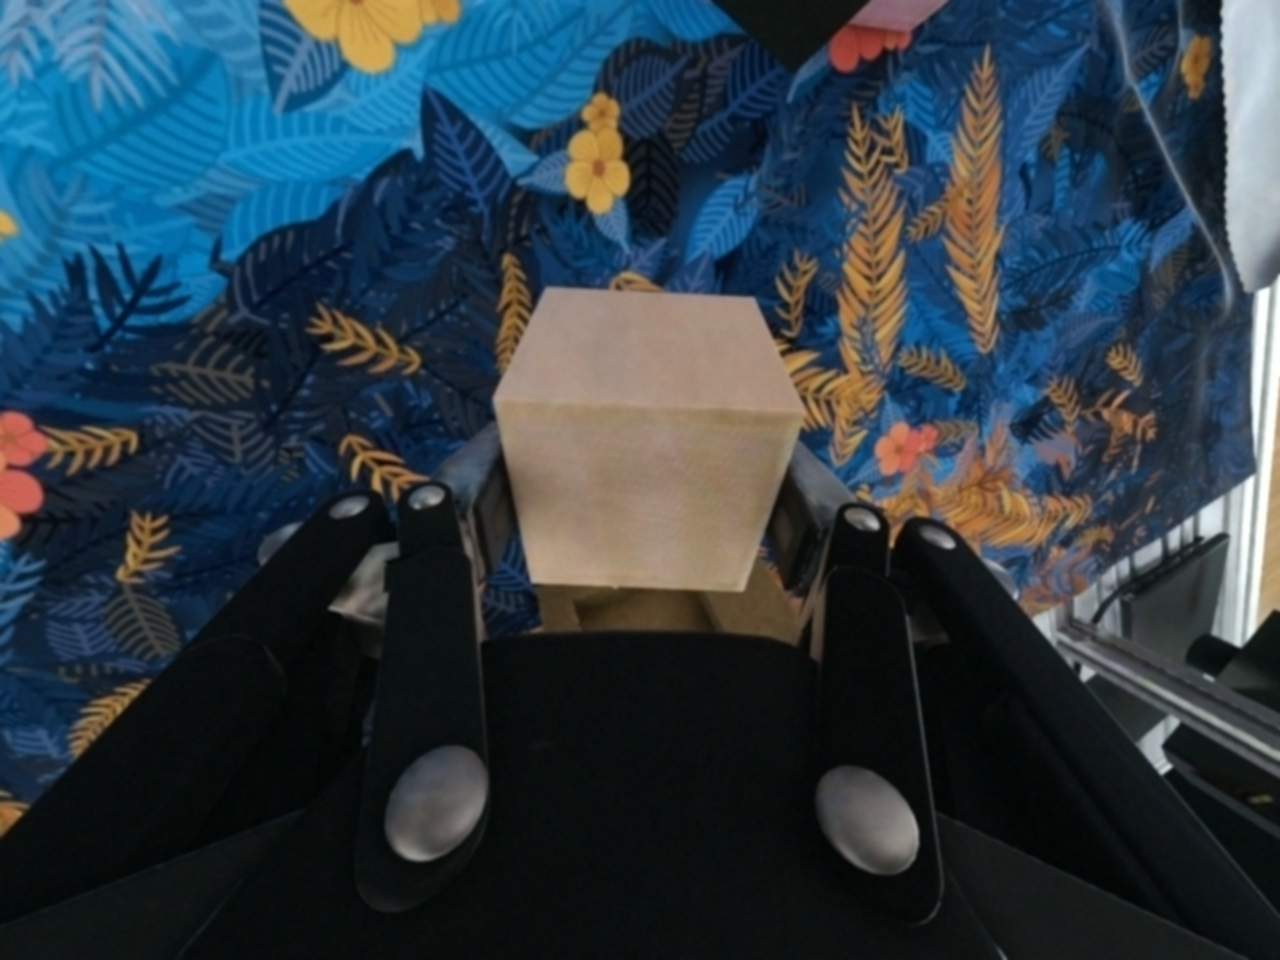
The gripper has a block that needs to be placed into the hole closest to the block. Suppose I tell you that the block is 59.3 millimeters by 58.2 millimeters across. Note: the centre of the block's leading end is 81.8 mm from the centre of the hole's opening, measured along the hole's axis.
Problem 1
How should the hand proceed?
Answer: Tilt the block's back end 7.0° to the left, pivoting on its leading end. Roll it 19.8° anticlockwise, as seen from its back end. Then push it straight in.
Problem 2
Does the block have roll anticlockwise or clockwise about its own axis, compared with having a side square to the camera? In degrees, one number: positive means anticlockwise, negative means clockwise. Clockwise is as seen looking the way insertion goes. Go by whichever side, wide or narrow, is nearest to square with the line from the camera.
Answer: 1.5
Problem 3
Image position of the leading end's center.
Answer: (639, 512)
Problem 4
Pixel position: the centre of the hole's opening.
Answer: (652, 634)
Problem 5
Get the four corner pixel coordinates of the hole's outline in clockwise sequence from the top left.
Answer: (571, 601), (689, 562), (746, 673), (604, 729)
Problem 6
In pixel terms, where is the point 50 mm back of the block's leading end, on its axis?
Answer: (648, 374)
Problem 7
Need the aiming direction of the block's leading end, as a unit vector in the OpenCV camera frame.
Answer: [-0.04, 0.74, 0.68]
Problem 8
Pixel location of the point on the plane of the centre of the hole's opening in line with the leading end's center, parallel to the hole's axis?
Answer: (653, 633)
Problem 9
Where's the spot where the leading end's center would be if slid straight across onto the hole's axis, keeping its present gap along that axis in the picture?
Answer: (638, 513)
